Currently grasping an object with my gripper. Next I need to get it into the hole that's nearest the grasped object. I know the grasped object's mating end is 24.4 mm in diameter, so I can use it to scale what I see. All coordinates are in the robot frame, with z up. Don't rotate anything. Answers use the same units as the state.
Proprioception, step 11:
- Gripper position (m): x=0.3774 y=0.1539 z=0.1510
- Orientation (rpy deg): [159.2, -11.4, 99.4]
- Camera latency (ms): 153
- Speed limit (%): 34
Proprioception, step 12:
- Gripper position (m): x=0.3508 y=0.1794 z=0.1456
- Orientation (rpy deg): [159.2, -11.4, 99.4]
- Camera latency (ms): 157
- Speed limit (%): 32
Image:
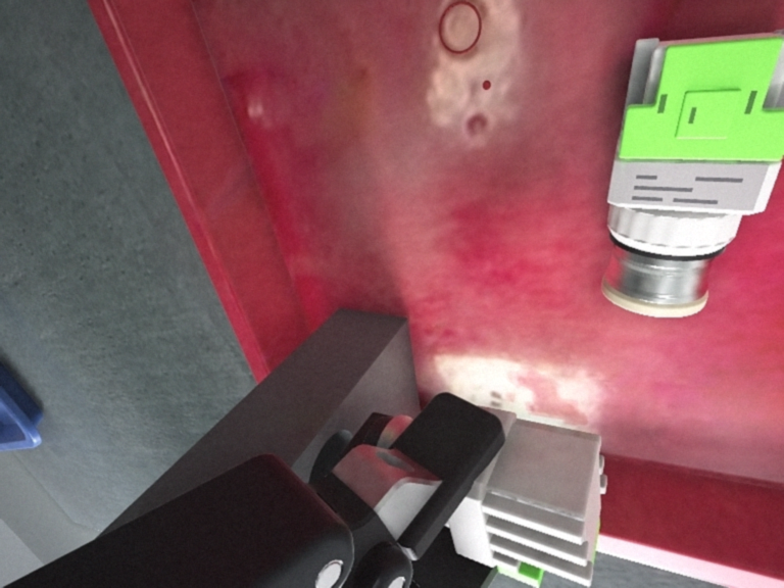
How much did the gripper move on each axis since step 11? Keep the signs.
x=-0.0266 y=0.0255 z=-0.0054
